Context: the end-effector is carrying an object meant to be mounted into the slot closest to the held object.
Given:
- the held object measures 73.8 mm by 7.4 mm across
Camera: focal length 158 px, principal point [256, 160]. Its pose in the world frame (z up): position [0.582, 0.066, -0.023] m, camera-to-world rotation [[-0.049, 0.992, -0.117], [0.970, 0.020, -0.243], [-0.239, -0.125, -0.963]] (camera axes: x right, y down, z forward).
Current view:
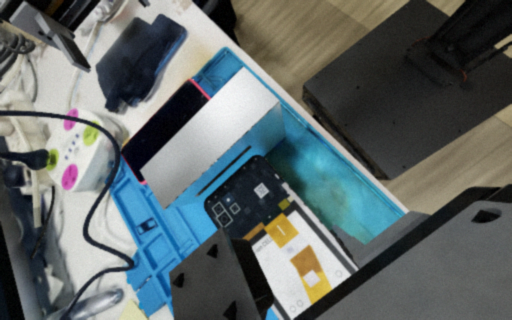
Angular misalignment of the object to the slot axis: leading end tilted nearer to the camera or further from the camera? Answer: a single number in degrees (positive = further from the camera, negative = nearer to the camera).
0
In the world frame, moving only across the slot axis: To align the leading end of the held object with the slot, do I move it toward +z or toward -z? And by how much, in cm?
Can't tell exactly from this view: somewhere between 1.00 cm -z and 0.00 cm. A closer look or another angle would help.
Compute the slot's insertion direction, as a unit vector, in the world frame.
[-0.72, -0.69, 0.00]
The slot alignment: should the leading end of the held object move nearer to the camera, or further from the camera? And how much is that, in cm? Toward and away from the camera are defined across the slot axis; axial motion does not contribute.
Hard to tell from this view: probably between 0.40 cm nearer and 0.90 cm further. I'd look again from closer, or from another side.
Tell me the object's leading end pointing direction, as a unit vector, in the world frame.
[-0.72, -0.69, 0.00]
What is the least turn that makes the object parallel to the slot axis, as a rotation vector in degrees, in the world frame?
[0, 0, 0]
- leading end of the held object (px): [229, 177]
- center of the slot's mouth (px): [223, 171]
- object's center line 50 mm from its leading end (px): [264, 222]
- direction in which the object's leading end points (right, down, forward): [-0.63, -0.73, 0.25]
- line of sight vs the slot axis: 71°
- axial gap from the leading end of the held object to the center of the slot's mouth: 1.05 cm
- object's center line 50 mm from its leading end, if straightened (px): [264, 222]
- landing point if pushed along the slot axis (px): [223, 169]
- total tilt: 0°
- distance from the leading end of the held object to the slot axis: 0.52 cm
